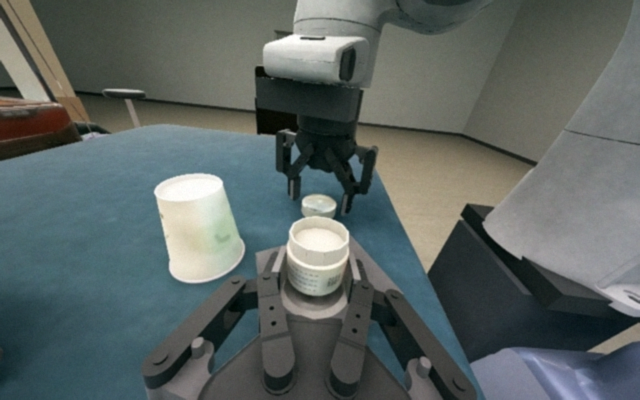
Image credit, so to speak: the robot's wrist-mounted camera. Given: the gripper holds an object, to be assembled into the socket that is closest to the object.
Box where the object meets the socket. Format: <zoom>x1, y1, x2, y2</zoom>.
<zoom>260, 220, 380, 340</zoom>
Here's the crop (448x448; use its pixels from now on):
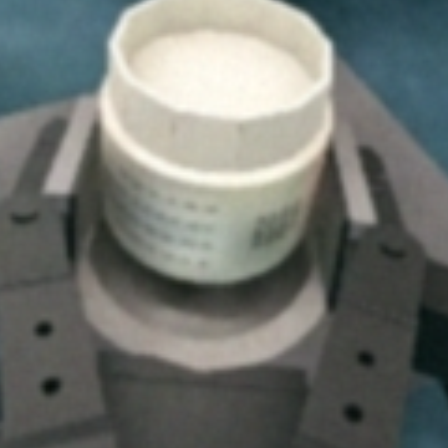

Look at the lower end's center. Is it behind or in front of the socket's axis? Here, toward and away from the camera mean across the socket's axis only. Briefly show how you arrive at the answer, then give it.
Lower end at [206, 196], socket at [201, 224]
Gap along the axis ≈ 2.9 mm
Pushed straight in, it lands at [205, 204]
Its miss has a component of 20.2 px away from the viewer
Scale that way ≈ 3.61 px/mm
Offset = 20.2 / 3.61 = 5.6 mm
Answer: Behind

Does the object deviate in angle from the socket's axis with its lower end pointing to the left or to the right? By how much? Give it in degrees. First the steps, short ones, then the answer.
Lower end at [206, 196]
30 mm back along its center line: [217, 96]
If it were straight, that would be at [218, 106]
The difference has a component of 1.7 px to the left
At about 4.56 px/mm, that's 1.7 / 4.56 = 0.4 mm
Its rear end leans asin(0.4 / 30) = 1° that way, so its lower end points to the right
Answer: Right, 1°

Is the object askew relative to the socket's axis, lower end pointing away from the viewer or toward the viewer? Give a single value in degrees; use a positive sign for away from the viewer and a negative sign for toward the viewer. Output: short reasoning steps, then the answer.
If it were straight, the object would be seen about 38° from end-on
It's seen about 44° from end-on
Its rear end leans 44 - 38 = 6° away from the viewer, so its lower end points toward the viewer
Answer: -6

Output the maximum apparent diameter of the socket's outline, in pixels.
230 px

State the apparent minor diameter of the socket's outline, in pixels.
202 px

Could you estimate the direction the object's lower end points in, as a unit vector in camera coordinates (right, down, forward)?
[-0.09, 0.90, 0.43]

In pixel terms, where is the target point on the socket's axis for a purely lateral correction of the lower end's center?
[202, 216]

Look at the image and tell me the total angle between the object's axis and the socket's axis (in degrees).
6°

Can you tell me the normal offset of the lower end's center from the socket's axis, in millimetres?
5.6 mm
